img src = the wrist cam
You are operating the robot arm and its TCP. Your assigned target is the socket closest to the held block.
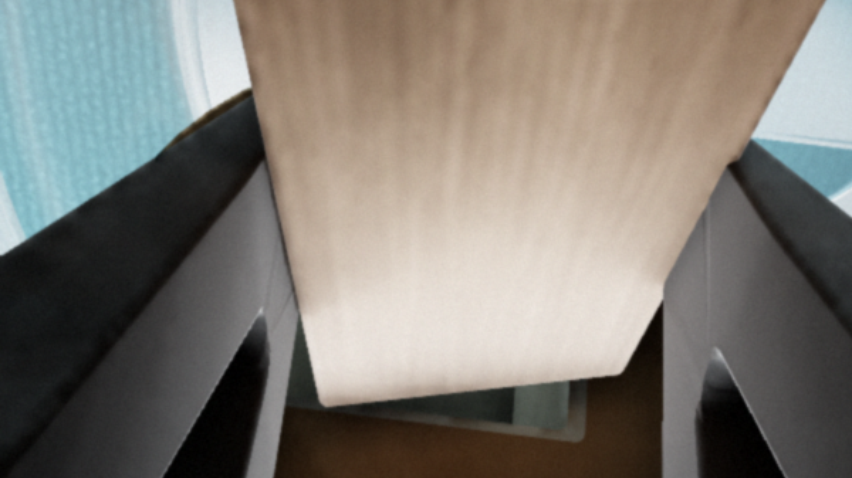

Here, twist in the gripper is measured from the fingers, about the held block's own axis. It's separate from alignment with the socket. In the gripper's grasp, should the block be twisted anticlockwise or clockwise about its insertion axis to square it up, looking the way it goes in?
Clockwise
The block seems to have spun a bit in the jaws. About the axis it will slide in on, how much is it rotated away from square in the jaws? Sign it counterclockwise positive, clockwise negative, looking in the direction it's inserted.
12°
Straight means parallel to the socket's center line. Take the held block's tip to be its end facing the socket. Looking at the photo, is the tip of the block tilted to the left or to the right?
To the right.
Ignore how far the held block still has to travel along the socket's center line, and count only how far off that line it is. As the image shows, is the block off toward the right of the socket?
Yes
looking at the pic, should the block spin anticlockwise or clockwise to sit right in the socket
clockwise
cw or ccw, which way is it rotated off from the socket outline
ccw
